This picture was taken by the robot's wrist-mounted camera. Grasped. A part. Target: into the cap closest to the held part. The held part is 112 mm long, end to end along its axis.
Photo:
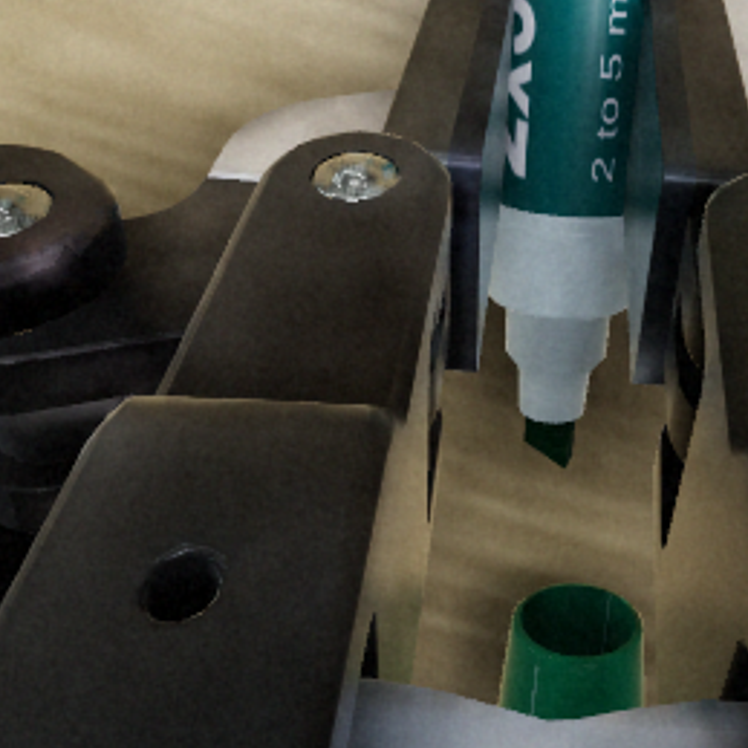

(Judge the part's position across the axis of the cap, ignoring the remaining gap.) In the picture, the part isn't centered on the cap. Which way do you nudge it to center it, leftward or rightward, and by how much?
Rightward, 4 mm
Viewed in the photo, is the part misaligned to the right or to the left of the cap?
Left
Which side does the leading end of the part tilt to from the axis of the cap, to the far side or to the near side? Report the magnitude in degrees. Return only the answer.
1° to the far side
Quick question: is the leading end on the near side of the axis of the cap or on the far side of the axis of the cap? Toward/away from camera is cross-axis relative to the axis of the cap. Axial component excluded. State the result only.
Near side
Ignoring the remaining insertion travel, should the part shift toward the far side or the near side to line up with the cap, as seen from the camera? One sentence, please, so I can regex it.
It should shift toward the far side.
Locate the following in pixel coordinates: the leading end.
(556, 460)
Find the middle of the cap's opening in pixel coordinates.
(577, 619)
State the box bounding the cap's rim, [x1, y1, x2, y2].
[521, 586, 634, 656]
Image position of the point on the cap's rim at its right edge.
(635, 623)
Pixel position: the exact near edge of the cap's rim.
(576, 656)
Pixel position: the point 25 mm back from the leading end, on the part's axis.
(572, 246)
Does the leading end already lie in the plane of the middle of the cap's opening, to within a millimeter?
No
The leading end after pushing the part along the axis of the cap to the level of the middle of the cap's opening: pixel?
(544, 629)
